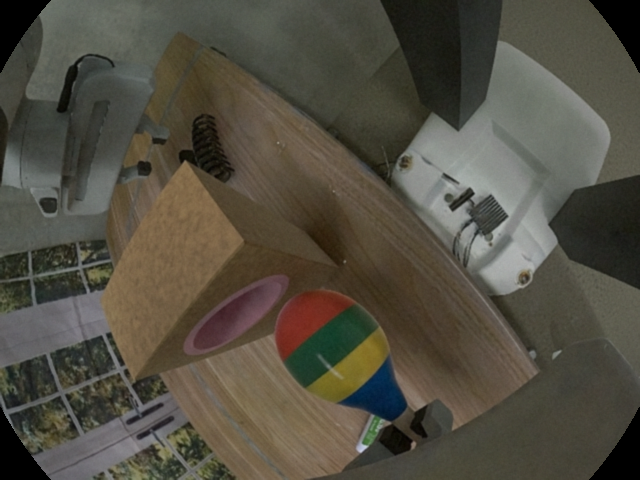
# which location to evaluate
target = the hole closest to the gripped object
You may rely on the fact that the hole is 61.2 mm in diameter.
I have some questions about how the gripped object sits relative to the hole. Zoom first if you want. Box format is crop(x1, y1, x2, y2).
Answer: crop(120, 110, 490, 480)
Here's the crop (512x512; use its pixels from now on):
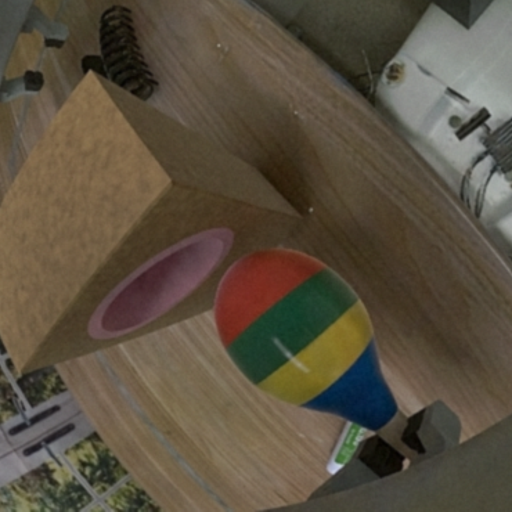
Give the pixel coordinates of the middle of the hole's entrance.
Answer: [165, 288]
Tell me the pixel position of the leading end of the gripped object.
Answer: [236, 263]
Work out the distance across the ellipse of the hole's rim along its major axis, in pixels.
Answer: 147
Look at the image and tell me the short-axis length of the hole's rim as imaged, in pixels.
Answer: 43
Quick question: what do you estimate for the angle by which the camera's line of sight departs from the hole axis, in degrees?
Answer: 74
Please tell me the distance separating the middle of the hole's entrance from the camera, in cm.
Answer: 14.4 cm
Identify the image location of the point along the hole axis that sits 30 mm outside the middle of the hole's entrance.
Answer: [211, 347]
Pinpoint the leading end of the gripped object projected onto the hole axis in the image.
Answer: [177, 305]
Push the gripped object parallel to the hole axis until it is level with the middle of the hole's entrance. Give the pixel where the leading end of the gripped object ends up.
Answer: [224, 249]
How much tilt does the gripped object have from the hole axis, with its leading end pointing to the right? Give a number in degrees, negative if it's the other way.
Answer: 0
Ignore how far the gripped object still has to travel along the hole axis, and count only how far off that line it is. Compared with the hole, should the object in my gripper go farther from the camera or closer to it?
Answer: It should go closer to the camera.
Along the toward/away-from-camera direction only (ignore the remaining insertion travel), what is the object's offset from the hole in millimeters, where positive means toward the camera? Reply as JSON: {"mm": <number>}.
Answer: {"mm": -9}
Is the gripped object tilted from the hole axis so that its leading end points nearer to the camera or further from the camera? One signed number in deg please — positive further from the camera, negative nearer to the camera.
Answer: 4
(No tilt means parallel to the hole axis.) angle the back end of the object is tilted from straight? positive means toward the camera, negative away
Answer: +4°
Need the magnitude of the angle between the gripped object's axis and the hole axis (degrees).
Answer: 4
